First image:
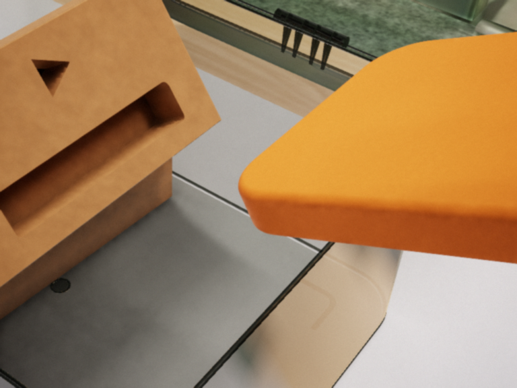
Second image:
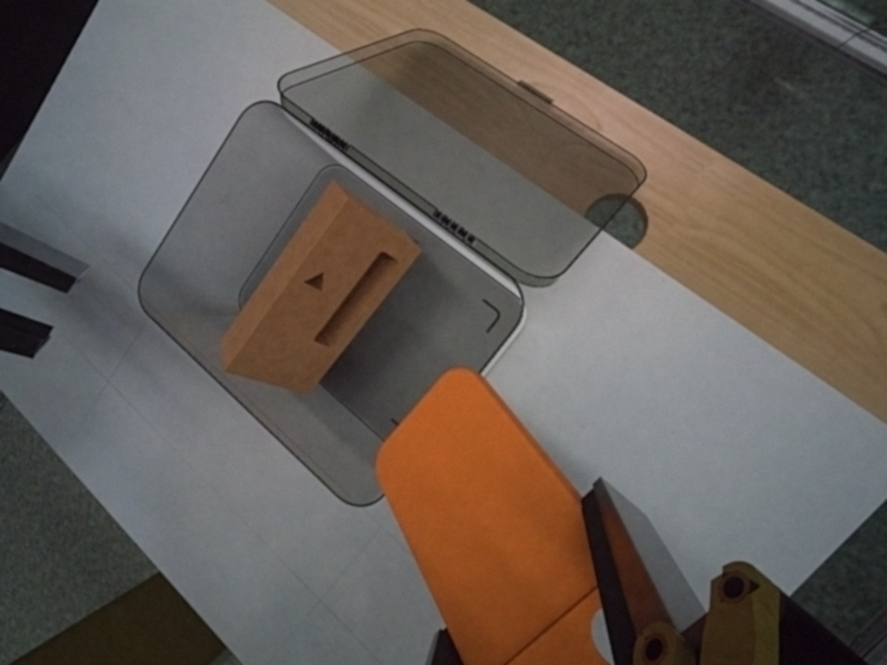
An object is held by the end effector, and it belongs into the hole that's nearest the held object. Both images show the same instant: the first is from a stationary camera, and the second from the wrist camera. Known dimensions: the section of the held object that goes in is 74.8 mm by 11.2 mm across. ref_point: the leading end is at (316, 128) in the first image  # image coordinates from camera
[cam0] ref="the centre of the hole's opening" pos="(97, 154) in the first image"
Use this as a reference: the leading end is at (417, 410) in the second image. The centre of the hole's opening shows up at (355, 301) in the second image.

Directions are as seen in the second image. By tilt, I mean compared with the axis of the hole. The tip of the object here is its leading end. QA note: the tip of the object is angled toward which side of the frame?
Left
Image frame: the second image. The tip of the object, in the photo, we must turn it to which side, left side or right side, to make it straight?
right
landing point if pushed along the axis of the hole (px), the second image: (356, 301)
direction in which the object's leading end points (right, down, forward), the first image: [-0.69, -0.05, 0.73]
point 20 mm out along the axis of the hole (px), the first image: (128, 150)
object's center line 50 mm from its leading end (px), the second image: (469, 494)
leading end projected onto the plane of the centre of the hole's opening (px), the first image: (98, 154)
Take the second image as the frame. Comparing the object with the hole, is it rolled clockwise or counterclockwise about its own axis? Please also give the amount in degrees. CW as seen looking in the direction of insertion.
counterclockwise, 1°
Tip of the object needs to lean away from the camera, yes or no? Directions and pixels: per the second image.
Yes
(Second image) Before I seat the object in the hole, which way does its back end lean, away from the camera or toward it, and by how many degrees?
Away from the camera, by 4 degrees.
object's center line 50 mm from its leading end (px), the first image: (492, 127)
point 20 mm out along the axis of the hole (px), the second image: (364, 317)
